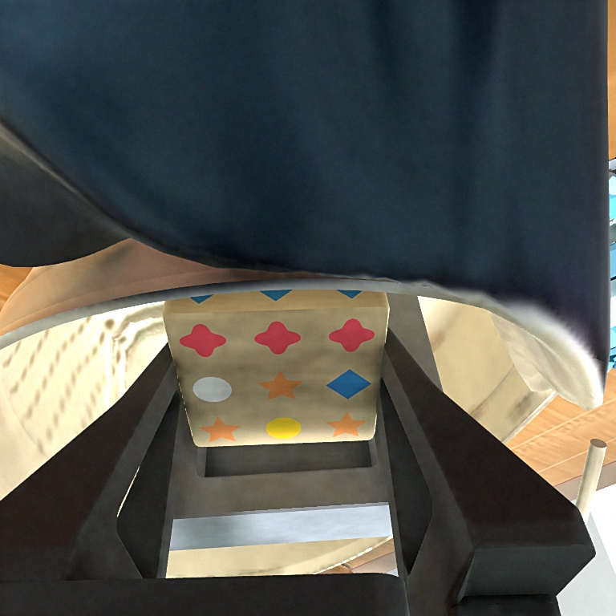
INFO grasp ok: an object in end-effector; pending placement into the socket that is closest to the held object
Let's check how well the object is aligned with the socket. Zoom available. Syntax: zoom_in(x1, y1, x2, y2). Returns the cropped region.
zoom_in(160, 260, 480, 580)
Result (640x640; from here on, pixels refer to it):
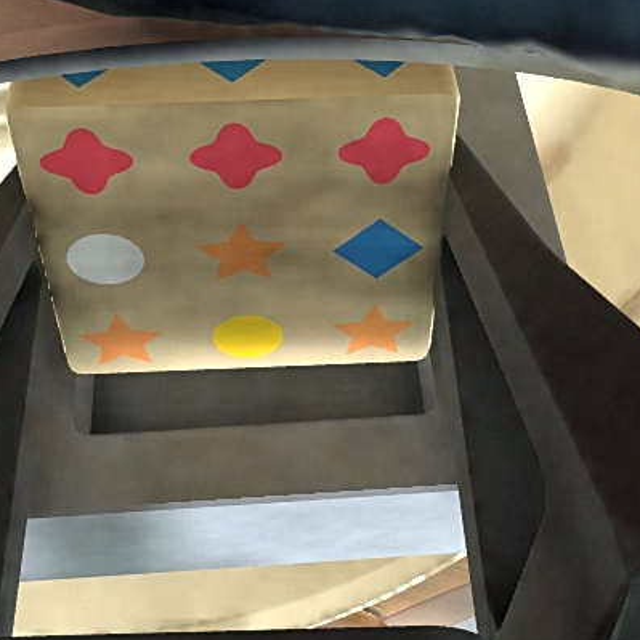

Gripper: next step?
Tilt the object's back end 7° towards the camera, pivoting on its leading end. Move the object 3.1 mm towards the camera. Then guide it straight in.

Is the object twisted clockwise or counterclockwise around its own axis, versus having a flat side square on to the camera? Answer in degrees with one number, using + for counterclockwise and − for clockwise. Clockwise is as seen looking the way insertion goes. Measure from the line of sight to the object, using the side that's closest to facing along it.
-2
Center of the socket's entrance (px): (250, 268)
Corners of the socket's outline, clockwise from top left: (95, 149), (394, 133), (439, 413), (71, 436)
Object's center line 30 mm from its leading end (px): (241, 107)
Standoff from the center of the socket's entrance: 5.3 mm
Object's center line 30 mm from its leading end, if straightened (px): (239, 124)
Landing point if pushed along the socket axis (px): (250, 253)
